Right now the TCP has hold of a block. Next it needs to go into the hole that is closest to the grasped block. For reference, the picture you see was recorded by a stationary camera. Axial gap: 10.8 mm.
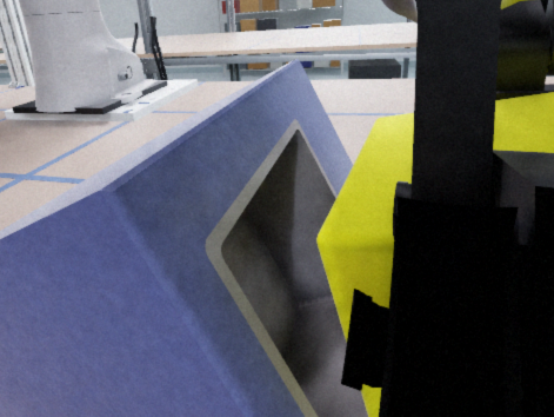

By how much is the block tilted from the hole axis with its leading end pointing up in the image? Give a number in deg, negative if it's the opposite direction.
15
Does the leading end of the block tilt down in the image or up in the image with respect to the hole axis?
Up
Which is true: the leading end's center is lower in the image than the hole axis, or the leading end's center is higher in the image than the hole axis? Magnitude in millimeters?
Lower, 0.5 mm
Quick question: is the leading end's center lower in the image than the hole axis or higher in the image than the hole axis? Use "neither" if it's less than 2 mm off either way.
neither
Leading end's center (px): (379, 268)
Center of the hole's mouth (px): (330, 276)
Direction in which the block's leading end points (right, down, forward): [-0.83, 0.13, 0.54]
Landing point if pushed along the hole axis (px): (331, 278)
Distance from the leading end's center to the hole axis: 0.5 mm
